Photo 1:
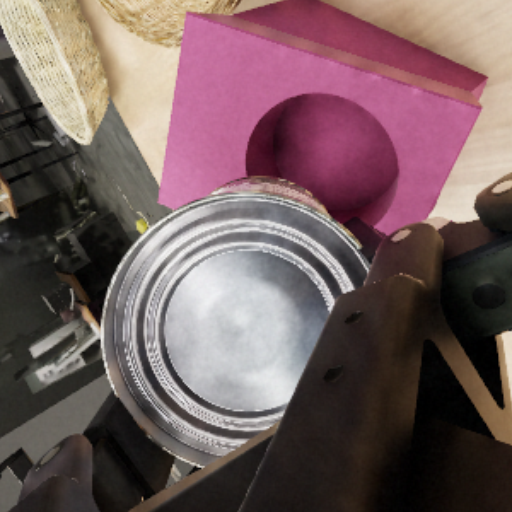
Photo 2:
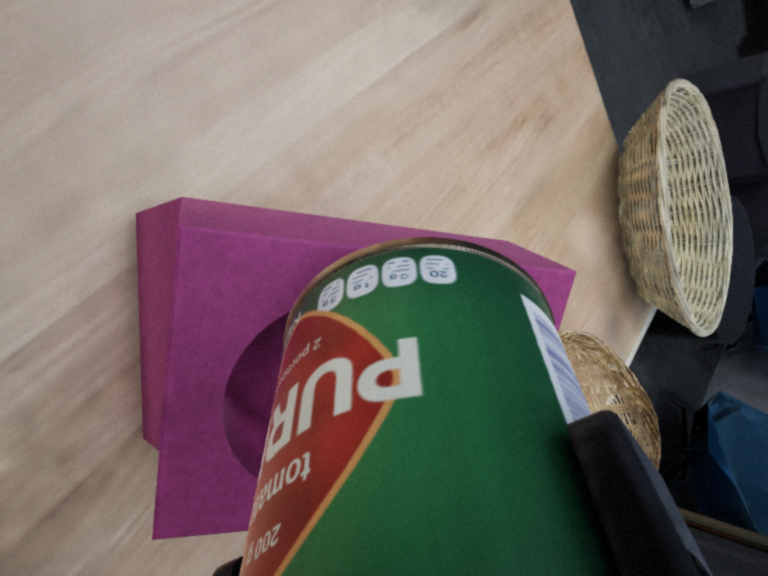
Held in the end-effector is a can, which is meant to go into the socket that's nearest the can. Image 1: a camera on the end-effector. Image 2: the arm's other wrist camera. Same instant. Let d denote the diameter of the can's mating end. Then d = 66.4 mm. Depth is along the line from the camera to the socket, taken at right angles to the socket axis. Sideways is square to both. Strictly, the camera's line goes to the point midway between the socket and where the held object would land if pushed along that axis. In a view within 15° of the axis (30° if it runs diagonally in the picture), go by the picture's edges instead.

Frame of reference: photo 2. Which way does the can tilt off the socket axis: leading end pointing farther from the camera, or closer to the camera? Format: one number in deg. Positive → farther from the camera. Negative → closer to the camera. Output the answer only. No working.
-8
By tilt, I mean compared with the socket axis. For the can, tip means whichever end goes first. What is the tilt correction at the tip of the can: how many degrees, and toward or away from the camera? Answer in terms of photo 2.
8° away from the camera
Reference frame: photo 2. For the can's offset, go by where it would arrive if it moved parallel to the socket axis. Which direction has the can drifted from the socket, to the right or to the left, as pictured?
It has drifted to the right.
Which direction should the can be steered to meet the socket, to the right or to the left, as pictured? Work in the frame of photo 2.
It should be steered to the left.
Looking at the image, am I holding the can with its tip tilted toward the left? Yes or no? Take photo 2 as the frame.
No
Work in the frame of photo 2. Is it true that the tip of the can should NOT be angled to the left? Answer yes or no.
no
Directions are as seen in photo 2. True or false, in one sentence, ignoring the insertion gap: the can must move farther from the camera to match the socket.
True, it must move farther from the camera.
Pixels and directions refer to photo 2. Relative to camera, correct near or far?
Far
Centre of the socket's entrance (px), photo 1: (317, 172)
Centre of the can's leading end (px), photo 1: (260, 254)
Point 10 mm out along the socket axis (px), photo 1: (311, 179)
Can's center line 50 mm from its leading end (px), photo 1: (253, 297)
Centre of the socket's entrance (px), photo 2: (338, 401)
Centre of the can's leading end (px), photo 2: (418, 348)
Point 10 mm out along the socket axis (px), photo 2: (347, 418)
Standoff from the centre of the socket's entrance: 29.2 mm
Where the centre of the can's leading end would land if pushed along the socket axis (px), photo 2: (380, 307)
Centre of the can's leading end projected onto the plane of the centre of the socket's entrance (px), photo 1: (282, 225)
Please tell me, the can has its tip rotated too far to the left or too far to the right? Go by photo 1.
Too far to the left.
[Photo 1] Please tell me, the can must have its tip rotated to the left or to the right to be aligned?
To the right.
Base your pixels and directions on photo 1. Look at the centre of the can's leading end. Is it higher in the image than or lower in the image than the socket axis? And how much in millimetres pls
Lower, 28.7 mm
